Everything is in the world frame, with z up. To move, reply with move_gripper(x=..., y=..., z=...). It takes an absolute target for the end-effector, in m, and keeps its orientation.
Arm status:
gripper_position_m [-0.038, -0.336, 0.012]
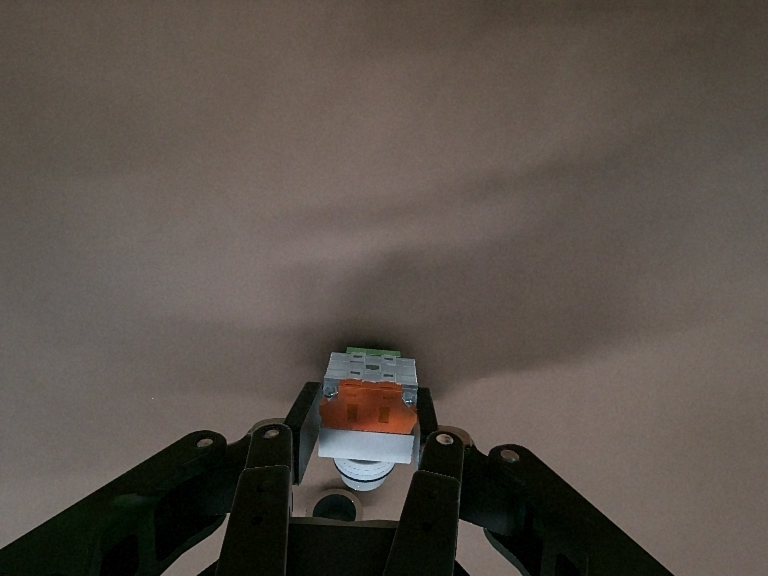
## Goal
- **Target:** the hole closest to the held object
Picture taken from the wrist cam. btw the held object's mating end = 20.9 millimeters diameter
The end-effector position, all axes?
[-0.038, -0.336, 0.012]
